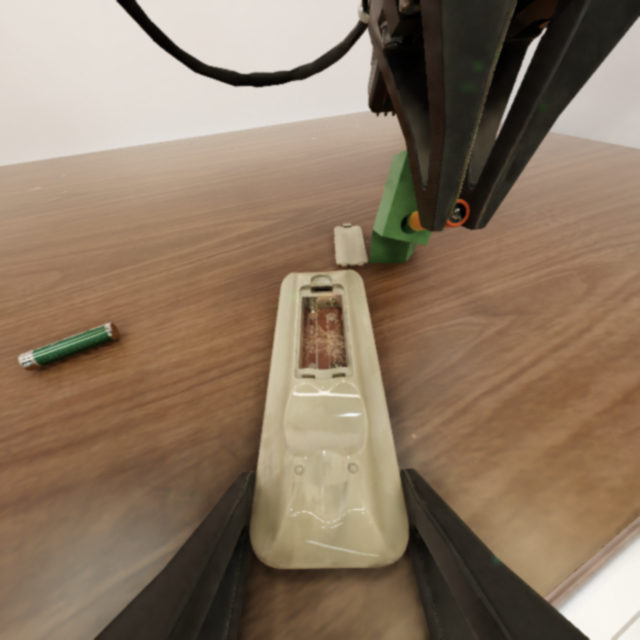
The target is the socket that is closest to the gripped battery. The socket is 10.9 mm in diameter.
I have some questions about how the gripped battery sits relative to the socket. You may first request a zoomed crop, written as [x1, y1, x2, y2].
[380, 160, 480, 260]
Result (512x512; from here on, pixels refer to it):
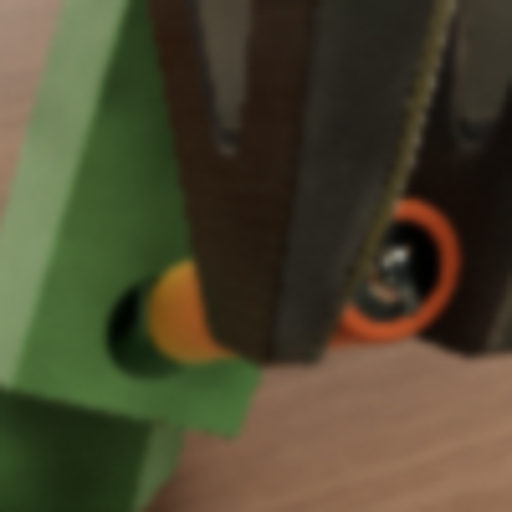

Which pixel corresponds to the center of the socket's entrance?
(156,329)

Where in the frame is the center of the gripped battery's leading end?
(193,312)

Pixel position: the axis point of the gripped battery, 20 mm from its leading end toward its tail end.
(270,296)

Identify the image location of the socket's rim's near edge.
(110,313)

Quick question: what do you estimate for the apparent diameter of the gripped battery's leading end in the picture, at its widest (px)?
106

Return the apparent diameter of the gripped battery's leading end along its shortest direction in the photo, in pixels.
92

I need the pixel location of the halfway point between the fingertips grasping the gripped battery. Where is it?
(367,331)

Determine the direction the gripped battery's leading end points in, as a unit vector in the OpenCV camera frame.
[0.01, -0.30, 0.95]

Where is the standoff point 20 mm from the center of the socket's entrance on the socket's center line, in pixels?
(219,353)

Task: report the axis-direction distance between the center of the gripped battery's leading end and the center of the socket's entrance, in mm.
3.6

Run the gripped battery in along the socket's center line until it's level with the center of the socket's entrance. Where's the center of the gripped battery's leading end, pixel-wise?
(183,308)

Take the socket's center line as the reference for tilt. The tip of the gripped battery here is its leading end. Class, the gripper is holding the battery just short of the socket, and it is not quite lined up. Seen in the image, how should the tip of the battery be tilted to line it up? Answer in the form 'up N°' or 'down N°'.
up 9°

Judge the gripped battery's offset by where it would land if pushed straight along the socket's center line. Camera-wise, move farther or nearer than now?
Nearer

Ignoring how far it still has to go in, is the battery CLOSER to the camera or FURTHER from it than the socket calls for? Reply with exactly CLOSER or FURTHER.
FURTHER

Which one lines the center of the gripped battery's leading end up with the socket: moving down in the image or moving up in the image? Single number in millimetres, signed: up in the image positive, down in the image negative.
-2.8

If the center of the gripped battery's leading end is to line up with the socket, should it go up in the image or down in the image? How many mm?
2.8 mm down

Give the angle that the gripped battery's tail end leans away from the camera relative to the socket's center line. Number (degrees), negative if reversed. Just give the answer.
-3

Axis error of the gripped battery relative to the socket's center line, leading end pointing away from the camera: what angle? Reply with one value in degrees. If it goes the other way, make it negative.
3

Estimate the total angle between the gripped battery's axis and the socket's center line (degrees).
9

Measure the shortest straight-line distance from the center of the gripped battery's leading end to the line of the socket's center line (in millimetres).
3.3
